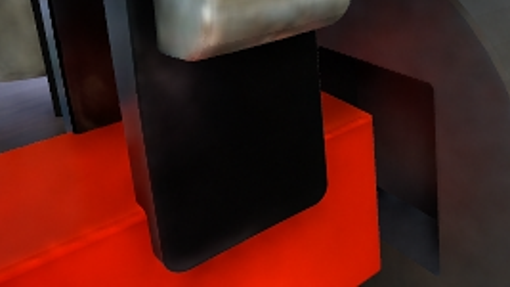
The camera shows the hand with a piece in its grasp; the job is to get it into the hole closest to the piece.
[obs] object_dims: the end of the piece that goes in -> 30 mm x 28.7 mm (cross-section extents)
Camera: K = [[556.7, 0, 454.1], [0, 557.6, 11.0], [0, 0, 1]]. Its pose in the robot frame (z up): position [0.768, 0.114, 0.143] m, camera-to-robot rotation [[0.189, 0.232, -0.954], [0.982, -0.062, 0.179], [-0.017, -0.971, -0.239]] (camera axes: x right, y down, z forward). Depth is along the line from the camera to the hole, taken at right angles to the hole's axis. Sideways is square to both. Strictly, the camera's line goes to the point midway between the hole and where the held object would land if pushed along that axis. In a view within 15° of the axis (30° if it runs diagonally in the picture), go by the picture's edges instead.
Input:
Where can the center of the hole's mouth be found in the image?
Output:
(368, 150)
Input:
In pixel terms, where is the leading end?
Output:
(327, 163)
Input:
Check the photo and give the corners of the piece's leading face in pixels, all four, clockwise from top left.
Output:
(277, 67), (375, 113), (383, 271), (291, 200)
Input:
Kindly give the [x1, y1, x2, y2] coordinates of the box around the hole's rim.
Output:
[306, 41, 440, 278]
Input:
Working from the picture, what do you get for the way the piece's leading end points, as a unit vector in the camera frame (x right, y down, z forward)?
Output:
[0.70, -0.20, 0.69]
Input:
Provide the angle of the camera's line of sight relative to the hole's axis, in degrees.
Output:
58
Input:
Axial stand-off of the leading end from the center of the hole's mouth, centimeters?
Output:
0.5 cm
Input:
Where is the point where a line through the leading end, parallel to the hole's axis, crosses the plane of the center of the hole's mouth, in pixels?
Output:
(348, 153)
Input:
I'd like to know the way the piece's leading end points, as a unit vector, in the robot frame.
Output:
[-0.57, 0.82, 0.01]
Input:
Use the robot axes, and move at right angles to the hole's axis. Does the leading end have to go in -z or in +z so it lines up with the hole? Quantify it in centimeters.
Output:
0.3 cm +z
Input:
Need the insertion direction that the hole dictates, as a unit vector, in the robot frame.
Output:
[-0.58, 0.81, 0.00]
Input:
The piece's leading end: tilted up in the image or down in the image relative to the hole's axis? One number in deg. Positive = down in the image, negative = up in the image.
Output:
0
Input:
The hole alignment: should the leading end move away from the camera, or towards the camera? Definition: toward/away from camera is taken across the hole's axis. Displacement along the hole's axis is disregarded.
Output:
towards
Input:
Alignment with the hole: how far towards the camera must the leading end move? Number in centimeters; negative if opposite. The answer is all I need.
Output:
0.6
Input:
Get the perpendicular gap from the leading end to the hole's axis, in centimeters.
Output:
0.7
